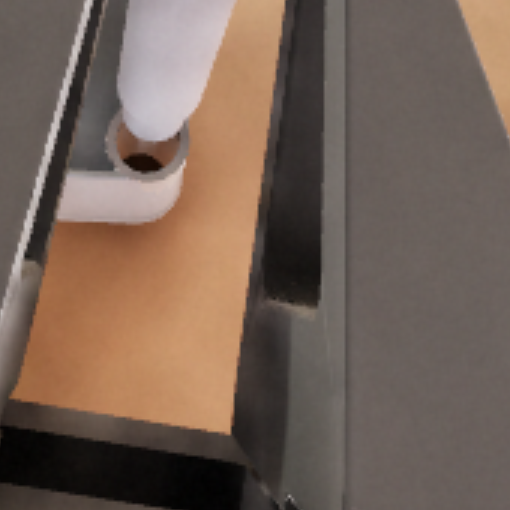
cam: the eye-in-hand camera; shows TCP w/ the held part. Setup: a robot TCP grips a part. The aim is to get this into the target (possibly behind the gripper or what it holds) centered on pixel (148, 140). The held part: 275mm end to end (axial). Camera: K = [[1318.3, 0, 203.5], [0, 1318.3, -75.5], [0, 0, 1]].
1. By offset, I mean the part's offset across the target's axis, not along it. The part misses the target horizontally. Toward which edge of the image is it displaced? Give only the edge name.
right
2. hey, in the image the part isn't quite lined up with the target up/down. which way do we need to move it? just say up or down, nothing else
down
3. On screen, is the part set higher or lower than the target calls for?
higher
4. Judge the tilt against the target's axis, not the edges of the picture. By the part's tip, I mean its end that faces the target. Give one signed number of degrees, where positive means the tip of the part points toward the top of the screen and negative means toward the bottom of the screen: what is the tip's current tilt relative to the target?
-4.7
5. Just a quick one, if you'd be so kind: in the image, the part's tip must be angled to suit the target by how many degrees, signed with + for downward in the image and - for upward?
-4.7°
